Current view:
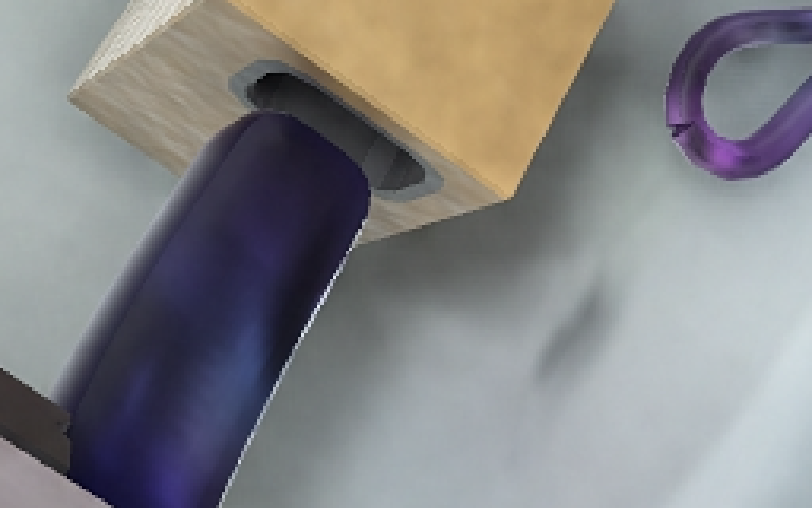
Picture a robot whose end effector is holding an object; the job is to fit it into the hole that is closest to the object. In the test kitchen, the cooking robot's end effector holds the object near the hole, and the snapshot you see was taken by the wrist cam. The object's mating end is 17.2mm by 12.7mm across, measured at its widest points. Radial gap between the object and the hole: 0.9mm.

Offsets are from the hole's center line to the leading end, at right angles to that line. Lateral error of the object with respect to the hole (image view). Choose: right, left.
Left
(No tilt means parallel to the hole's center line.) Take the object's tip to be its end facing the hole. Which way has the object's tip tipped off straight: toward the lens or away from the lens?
Away from the lens, by 4°.
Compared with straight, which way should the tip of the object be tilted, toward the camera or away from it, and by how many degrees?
Toward the camera, 4°
